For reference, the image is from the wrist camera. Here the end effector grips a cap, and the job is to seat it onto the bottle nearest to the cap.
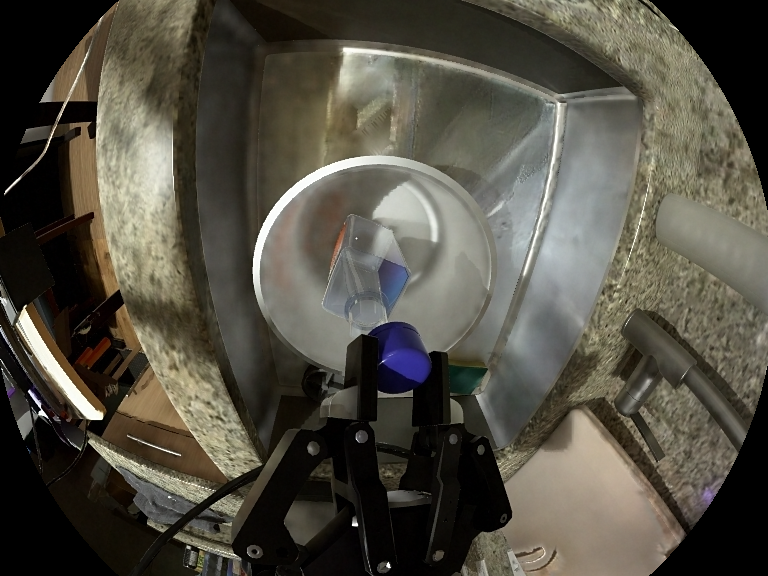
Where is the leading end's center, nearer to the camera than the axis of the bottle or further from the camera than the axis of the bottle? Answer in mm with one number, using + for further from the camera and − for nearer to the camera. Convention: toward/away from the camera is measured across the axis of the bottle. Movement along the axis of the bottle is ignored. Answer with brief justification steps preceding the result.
Leading end at [391, 345], bottle at [368, 329]
Gap along the axis ≈ 29.8 mm
Pushed straight on, it lands at [386, 314]
Its miss has a component of 12.4 px nearer to the camera
Scale that way ≈ 1.31 px/mm
Offset = 12.4 / 1.31 = 9.5 mm
=> -9.5

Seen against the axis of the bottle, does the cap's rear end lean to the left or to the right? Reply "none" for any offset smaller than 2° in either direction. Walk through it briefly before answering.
Leading end at [391, 345]
20 mm back along its center line: [400, 373]
If it were straight, that would be at [396, 372]
The difference has a component of 4.5 px to the right
At about 2.14 px/mm, that's 4.5 / 2.14 = 2.1 mm
Its rear end leans asin(2.1 / 20) = 6° that way, so its leading end points to the left
=> right
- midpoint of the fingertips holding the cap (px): [396, 348]
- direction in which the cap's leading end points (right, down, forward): [-0.20, -0.49, 0.85]
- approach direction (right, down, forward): [-0.09, -0.47, 0.88]
